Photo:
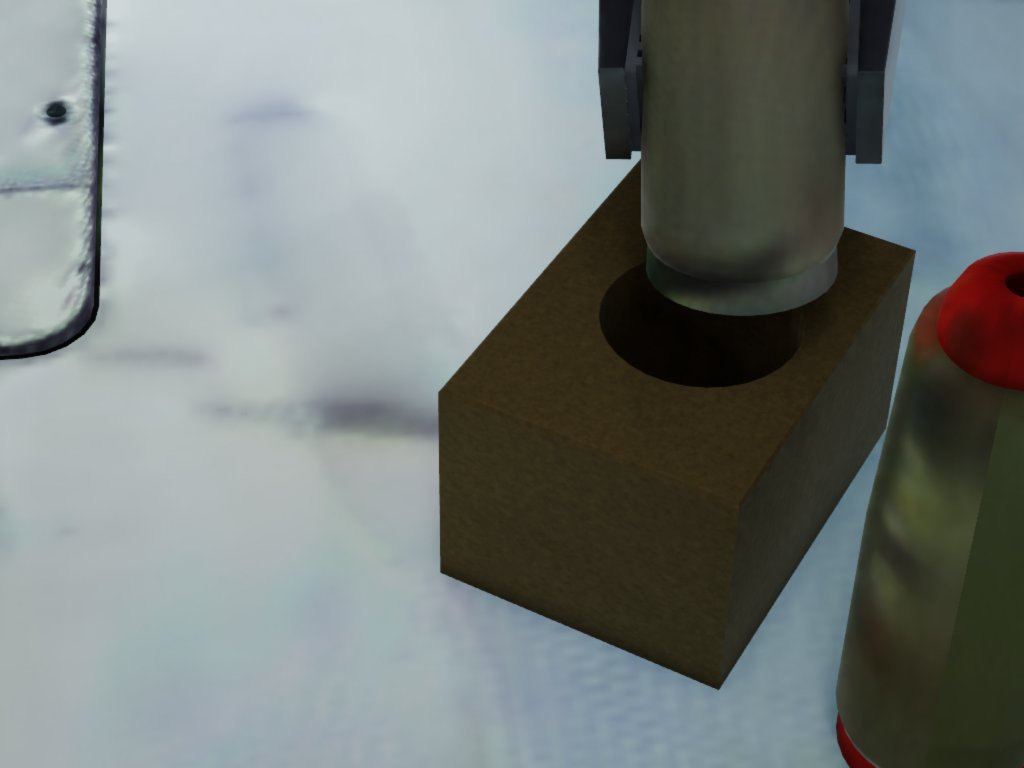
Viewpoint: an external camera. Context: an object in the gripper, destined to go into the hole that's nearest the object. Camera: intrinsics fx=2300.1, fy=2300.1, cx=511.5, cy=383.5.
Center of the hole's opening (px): [701, 318]
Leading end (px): [741, 267]
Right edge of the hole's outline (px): [805, 328]
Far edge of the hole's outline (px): [708, 254]
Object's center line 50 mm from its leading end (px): [744, 30]
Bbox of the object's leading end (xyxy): [646, 221, 837, 315]
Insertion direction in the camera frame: [-0.01, 0.74, 0.67]
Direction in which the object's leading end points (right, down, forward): [0.04, 0.84, 0.53]
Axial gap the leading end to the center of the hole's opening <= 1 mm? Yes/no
No
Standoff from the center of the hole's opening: 11.4 mm
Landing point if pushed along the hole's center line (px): [737, 311]
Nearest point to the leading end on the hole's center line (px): [705, 273]
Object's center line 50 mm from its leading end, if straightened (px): [763, 53]
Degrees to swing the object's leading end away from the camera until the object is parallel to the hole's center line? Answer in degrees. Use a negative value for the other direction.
9
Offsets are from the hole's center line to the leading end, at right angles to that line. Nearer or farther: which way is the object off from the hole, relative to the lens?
Farther
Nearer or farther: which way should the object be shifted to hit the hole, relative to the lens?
Nearer
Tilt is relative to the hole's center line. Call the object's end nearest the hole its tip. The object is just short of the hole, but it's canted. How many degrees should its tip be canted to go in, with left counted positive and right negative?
+4°
